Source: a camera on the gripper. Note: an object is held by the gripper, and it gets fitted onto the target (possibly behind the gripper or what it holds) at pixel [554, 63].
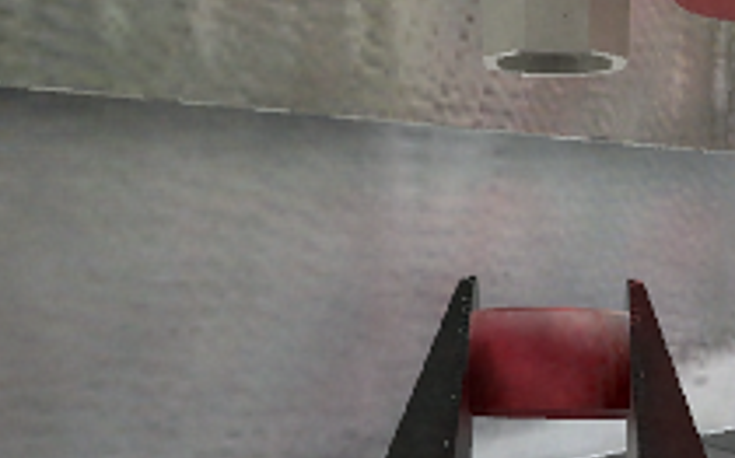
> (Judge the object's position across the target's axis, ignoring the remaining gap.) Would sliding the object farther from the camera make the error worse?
Yes

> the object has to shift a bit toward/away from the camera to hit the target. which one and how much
toward, 9.9 mm

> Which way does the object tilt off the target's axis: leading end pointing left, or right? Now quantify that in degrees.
0°

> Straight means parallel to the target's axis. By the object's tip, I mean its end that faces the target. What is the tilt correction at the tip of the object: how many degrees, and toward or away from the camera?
12° toward the camera

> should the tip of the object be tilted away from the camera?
no

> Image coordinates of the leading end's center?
(550, 315)

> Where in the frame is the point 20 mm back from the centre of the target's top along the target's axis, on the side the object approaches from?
(551, 233)

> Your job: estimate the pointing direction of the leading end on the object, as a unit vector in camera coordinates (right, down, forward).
[0.01, -0.98, 0.18]

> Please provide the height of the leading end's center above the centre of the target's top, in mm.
30.8 mm

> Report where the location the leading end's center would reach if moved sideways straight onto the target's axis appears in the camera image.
(550, 324)
